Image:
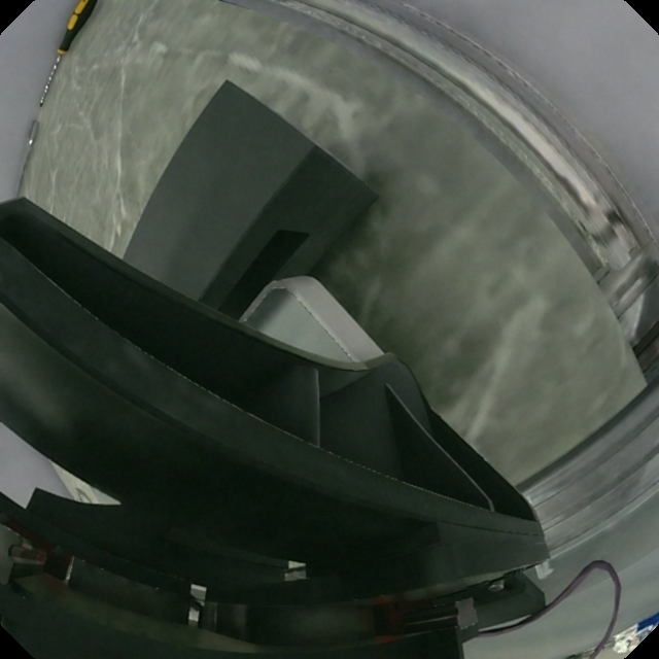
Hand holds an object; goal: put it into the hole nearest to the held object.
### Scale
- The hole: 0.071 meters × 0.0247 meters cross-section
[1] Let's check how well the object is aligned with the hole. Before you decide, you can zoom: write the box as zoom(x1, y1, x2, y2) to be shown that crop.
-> zoom(110, 110, 380, 380)
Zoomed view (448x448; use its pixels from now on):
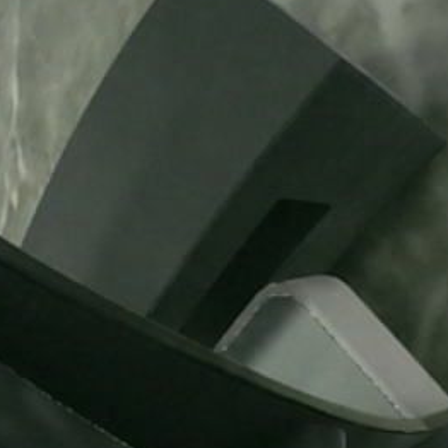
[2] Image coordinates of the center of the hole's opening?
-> [213, 320]
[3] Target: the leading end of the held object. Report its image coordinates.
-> [225, 355]
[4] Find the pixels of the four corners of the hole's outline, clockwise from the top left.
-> [279, 198], [335, 203], [176, 396], [115, 426]
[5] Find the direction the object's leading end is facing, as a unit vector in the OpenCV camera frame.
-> [-0.67, -0.74, 0.06]
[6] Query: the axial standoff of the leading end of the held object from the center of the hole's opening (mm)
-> 3
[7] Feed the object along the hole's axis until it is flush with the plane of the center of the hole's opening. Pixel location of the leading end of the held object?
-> [218, 346]
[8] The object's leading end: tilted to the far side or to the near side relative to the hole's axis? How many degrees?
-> 1 degree to the far side
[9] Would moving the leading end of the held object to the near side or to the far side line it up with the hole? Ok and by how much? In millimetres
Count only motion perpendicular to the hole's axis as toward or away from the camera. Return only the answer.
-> 20 mm to the near side
